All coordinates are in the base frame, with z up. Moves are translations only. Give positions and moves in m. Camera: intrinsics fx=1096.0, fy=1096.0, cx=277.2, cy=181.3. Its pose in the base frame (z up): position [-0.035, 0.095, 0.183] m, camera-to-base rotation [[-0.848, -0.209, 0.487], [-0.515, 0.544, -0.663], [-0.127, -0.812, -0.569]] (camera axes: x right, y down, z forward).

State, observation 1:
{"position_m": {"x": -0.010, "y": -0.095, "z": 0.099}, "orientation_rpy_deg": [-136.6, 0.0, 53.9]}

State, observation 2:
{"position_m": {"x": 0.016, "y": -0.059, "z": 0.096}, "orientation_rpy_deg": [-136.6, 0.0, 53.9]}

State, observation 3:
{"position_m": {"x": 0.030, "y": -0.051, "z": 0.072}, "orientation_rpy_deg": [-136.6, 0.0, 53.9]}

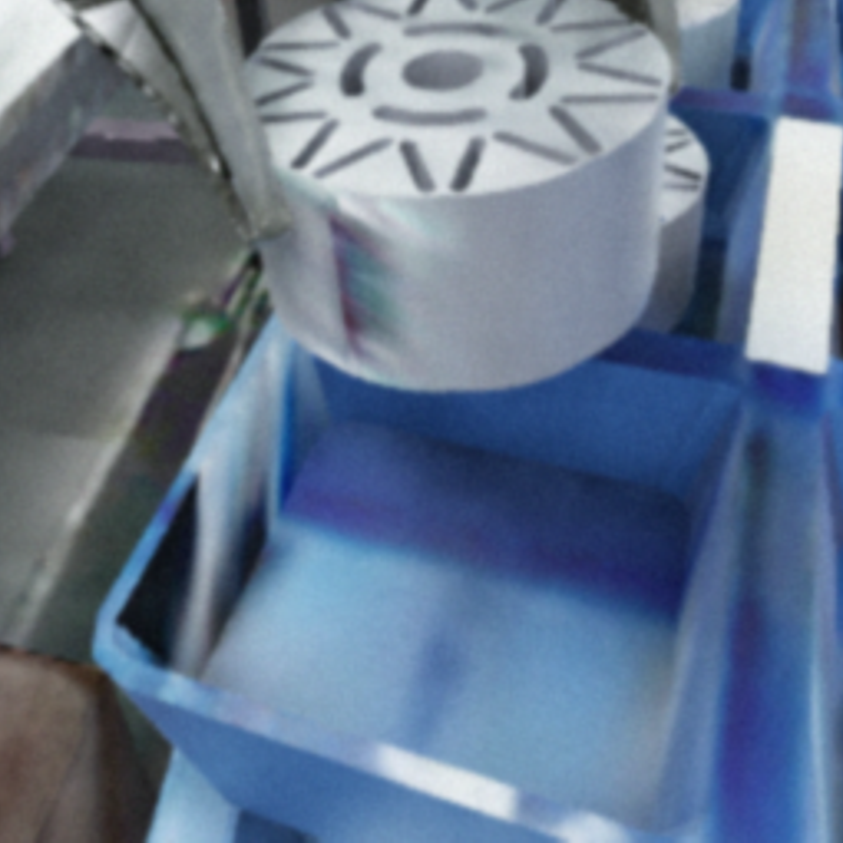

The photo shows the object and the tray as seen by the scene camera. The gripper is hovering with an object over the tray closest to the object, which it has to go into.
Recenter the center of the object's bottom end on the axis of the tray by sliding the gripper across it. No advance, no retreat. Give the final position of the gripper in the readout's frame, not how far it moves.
{"x": 0.024, "y": -0.029, "z": 0.072}
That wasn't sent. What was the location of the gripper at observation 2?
{"x": 0.016, "y": -0.059, "z": 0.096}
